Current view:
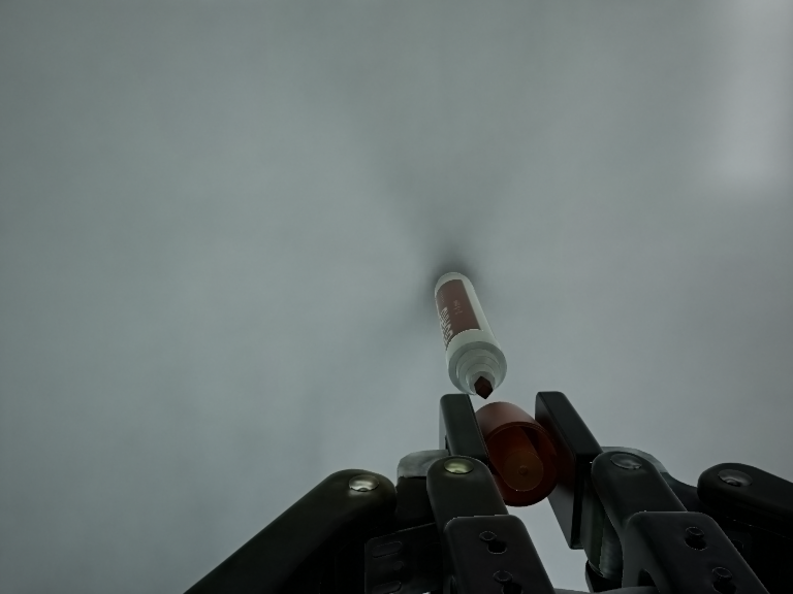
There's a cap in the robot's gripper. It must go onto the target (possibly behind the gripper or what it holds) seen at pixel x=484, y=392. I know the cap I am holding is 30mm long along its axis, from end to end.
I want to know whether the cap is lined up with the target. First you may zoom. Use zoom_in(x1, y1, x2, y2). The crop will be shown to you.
zoom_in(400, 340, 600, 540)
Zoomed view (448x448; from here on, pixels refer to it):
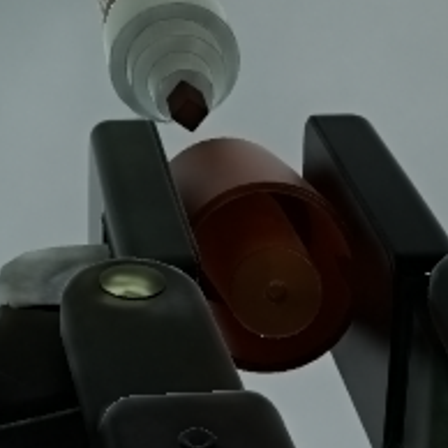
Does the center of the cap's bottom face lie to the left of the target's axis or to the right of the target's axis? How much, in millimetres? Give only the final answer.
Right, 0.5 mm
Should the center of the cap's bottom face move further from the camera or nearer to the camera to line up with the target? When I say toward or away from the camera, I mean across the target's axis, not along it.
Nearer
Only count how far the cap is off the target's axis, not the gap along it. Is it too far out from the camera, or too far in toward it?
Too far out from the camera, 8.2 mm.
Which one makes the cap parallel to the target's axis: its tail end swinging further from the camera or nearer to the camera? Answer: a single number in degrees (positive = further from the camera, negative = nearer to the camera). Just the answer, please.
12
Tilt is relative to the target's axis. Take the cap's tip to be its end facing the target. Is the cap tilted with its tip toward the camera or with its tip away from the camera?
It's tilted 12° with its tip away from the camera.
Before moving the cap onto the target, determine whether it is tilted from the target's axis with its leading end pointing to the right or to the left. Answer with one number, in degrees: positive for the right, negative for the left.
-5
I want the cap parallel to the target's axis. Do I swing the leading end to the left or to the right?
Right
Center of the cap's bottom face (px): (224, 212)
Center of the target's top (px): (190, 116)
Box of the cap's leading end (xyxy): [148, 136, 301, 288]
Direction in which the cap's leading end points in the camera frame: [-0.01, -0.04, 1.00]
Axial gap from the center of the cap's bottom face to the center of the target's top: 10.5 mm
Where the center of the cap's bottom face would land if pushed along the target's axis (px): (212, 172)
